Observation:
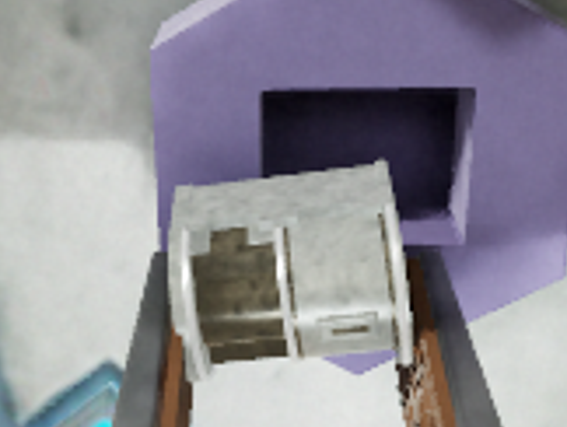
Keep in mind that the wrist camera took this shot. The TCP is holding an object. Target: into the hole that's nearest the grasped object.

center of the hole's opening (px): (364, 168)
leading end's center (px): (289, 240)
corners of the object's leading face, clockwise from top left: (175, 185), (385, 159), (397, 291), (202, 312)
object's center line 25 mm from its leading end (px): (292, 325)
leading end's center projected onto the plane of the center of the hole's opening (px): (288, 227)
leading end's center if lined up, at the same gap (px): (366, 180)

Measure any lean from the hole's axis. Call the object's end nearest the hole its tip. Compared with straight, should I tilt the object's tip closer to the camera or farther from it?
Farther from the camera.

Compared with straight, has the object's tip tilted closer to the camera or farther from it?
Closer to the camera.

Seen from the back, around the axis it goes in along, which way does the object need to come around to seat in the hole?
Clockwise

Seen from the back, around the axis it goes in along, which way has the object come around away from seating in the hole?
Counterclockwise

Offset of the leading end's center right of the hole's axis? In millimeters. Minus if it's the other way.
-15

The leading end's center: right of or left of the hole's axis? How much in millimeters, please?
left, 15 mm

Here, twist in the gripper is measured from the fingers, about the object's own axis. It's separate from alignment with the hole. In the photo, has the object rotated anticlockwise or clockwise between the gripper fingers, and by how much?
It has rotated 8° anticlockwise between the fingers.

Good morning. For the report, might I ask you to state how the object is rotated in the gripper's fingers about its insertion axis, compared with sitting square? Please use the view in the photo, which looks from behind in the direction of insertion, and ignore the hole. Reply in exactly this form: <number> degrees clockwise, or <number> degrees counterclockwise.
8 degrees counterclockwise

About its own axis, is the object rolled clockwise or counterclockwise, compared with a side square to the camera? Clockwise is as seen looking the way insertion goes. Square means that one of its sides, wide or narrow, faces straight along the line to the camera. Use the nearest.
counterclockwise

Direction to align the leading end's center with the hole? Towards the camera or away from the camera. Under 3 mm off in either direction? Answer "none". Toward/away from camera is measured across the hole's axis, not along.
towards

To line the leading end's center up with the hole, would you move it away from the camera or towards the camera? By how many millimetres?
towards, 10 mm
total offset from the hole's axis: 18 mm
